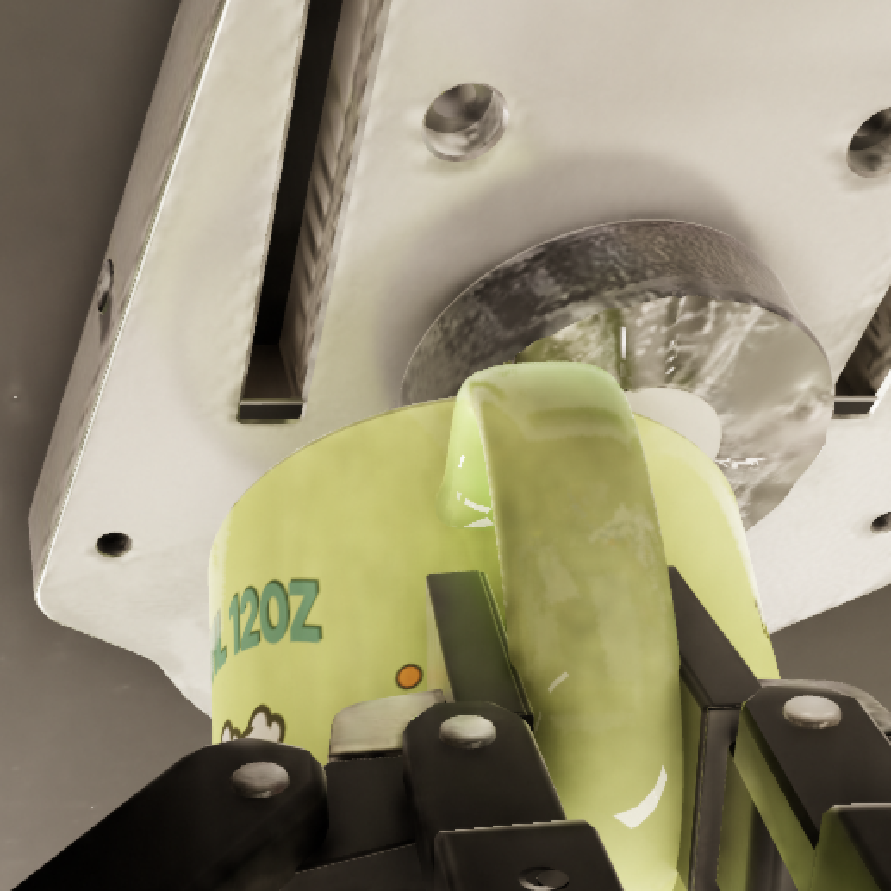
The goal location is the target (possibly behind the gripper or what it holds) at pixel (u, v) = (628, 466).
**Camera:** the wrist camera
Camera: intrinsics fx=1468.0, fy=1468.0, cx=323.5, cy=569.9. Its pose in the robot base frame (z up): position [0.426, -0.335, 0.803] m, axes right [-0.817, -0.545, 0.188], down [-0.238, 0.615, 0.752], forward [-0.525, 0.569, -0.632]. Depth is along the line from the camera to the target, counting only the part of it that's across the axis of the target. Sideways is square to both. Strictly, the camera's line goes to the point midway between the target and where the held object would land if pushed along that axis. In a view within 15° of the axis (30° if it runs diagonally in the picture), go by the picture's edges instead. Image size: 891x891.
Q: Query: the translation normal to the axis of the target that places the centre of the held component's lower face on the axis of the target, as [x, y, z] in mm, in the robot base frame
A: [-21.6, -21.2, 0.0]

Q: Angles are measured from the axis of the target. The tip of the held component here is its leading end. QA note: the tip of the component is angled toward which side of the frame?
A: Right

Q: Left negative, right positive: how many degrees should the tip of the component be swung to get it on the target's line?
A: -9°

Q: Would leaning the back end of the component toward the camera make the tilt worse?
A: No

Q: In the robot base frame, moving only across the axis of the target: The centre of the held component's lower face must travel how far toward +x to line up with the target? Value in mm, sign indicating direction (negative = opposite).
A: -21.6

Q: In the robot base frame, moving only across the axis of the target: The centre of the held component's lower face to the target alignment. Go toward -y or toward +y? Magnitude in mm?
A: -y, 21.2 mm

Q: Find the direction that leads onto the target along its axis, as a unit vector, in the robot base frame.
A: [0.00, 0.00, -1.00]

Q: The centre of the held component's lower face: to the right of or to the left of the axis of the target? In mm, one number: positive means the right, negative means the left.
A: -29.9

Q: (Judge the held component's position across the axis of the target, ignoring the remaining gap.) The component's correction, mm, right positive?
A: 29.9 mm

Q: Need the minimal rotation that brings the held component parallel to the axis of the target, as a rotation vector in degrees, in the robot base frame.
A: [9, -3, 0]

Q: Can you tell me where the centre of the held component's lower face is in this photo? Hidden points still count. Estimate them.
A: [471, 564]

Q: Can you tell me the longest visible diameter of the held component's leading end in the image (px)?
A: 533 px

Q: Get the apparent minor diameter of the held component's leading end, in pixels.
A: 300 px

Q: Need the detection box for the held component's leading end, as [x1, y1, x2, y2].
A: [210, 389, 736, 694]

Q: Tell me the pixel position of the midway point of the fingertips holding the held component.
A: [547, 648]

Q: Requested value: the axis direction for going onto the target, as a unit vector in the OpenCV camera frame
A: [-0.19, -0.75, 0.63]

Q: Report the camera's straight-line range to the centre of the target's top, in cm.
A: 25.2 cm

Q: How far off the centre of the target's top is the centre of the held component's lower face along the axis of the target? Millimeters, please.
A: 11.3 mm

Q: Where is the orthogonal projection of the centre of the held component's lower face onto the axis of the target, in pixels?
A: [651, 515]

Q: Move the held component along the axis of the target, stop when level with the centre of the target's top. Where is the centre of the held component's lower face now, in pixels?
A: [454, 514]

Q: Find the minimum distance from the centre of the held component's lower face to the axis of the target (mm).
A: 30.3 mm
